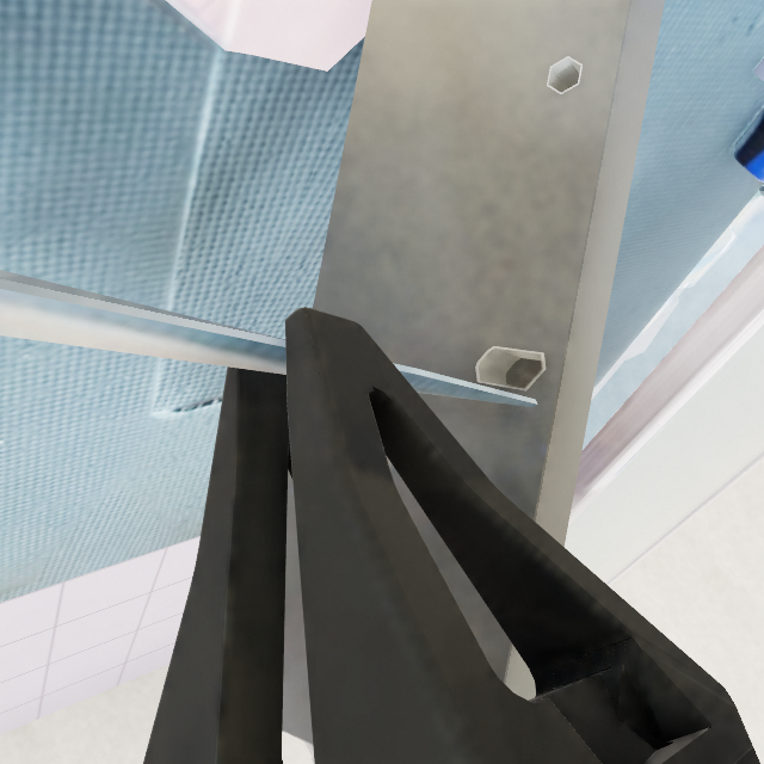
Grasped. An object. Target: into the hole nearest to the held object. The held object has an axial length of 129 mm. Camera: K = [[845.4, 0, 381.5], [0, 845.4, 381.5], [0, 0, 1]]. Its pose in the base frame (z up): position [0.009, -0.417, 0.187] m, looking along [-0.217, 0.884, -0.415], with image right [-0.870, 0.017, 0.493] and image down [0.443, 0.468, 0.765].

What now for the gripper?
Tilt the object's rear end 2° toward the top of the picture and 4° to the near side, pivoting on its leading end. Shift the object 6.4 mm toward the top of the picture and 7.0 mm to the far side. Then guide it straight in.
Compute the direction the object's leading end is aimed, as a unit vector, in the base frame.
[-0.64, 0.77, 0.03]
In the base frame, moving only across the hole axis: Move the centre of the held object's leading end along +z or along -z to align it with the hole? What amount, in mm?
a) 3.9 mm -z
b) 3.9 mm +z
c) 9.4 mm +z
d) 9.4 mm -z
d
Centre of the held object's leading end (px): (519, 400)
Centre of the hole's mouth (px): (509, 368)
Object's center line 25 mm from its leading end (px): (462, 389)
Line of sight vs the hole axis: 24°
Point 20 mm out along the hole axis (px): (472, 355)
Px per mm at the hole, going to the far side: 4.0
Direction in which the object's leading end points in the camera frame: [0.58, 0.11, 0.80]
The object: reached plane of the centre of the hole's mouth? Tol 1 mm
No
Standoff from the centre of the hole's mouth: 5.5 mm
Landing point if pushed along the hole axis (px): (528, 403)
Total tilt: 4°
